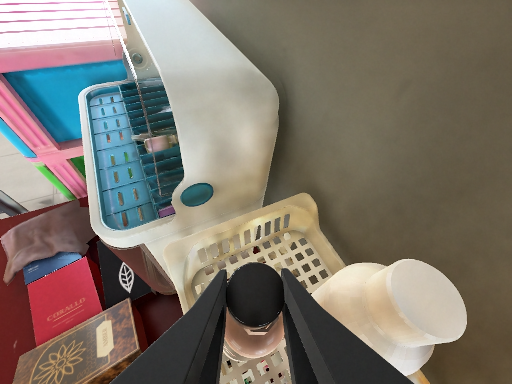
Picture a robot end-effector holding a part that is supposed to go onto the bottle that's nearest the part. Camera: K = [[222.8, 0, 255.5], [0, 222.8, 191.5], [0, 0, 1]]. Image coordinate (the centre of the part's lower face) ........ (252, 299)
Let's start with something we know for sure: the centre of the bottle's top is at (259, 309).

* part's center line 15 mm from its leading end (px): (253, 294)
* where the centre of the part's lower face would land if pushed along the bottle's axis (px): (251, 302)
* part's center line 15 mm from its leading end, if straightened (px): (255, 291)
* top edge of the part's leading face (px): (253, 271)
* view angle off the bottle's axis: 11°
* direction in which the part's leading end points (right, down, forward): [-0.02, 0.54, 0.84]
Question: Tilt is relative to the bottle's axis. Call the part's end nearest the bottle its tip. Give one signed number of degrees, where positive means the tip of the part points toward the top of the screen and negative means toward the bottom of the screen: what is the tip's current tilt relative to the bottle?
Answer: 4
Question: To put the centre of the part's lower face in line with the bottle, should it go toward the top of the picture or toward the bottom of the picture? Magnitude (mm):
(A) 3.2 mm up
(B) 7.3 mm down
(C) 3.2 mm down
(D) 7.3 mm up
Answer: C
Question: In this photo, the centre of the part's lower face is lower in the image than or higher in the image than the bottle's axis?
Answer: higher
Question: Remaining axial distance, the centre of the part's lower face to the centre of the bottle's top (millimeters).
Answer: Unclear from nearly end-on: probably 3 to 17 mm. A look from the side would settle it.
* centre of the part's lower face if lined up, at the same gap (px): (261, 306)
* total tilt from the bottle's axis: 6°
